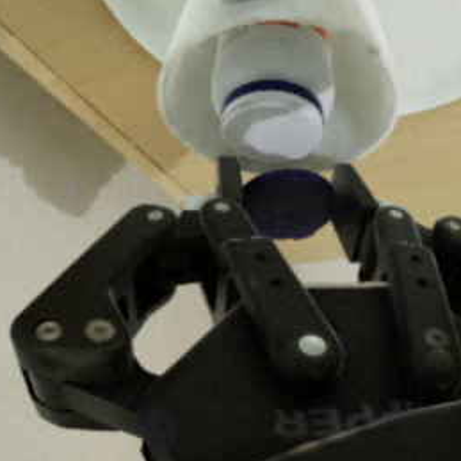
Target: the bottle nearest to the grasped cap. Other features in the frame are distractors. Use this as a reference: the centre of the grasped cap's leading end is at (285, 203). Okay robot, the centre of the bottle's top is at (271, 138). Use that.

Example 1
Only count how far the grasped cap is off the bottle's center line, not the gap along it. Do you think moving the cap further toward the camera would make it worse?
No
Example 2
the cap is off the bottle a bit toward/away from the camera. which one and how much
away, 17 mm
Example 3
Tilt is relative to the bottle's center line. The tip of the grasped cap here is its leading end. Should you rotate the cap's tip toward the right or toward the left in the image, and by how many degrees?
Toward the right, 6°
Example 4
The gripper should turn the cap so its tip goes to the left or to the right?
So the tip goes to the right.
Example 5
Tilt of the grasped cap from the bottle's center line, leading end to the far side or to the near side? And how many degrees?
9° to the far side
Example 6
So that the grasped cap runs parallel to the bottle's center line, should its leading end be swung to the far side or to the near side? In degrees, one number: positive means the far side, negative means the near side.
-9
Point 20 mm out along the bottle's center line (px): (269, 185)
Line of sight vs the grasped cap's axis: 53°
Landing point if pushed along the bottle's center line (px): (286, 164)
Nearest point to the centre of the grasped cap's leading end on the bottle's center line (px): (269, 179)
